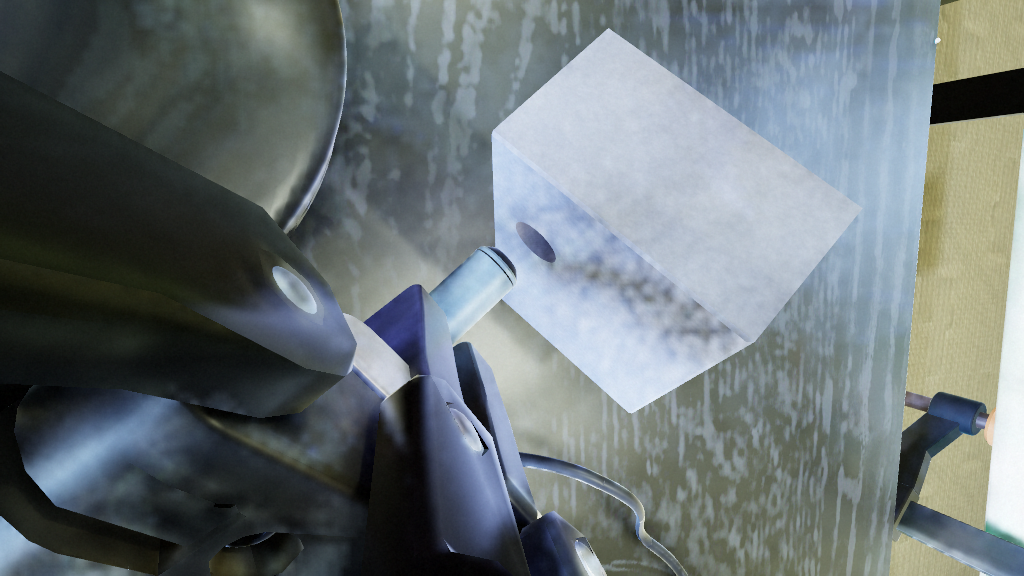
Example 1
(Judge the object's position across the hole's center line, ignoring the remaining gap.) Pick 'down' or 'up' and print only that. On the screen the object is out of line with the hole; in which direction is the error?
up
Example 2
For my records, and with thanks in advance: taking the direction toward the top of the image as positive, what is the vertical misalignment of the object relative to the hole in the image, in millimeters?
+1.7 mm
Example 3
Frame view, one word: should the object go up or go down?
down
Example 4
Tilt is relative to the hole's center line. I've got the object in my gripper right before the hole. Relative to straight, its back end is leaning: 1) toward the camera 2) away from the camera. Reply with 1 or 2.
2
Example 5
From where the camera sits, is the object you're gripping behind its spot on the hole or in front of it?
In front
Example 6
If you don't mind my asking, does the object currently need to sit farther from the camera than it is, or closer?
farther
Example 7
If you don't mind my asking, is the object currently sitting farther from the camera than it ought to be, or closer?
closer
